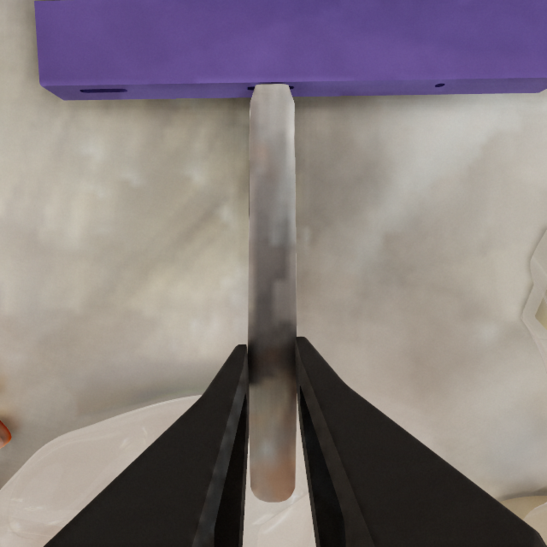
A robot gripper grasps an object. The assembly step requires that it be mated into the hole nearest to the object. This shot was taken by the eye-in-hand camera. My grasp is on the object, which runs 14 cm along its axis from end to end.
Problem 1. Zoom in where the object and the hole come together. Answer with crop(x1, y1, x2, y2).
crop(180, 0, 410, 230)
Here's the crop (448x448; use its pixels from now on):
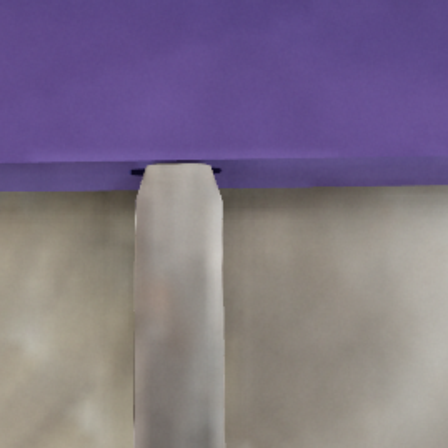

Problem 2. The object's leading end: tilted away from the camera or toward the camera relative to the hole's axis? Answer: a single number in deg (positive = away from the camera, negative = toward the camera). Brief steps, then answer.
If it were straight, the object would be seen about 68° from end-on
It's seen about 83° from end-on
Its back end leans 83 - 68 = 15° away from the camera, so its leading end points toward the camera
Answer: -15

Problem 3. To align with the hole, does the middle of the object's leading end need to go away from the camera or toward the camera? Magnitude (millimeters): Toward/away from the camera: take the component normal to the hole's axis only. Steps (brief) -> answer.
Leading end at (178, 163), hole at (174, 171)
Gap along the axis ≈ 0.6 mm
Pushed straight in, it lands at (178, 159)
Its miss has a component of 12.4 px toward the camera
Scale that way ≈ 3.35 px/mm
Offset = 12.4 / 3.35 = 3.7 mm
Answer: Away, 3.7 mm

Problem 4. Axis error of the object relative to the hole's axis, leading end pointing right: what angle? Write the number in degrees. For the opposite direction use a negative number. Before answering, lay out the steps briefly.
Leading end at (178, 163)
30 mm back along its center line: (178, 405)
If it were straight, that would be at (180, 407)
The difference has a component of 1.2 px left
At about 7.47 px/mm, that's 1.2 / 7.47 = 0.2 mm
Its back end leans asin(0.2 / 30) = 0° that way
Answer: 0
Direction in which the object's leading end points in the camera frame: [0.00, -0.94, -0.35]
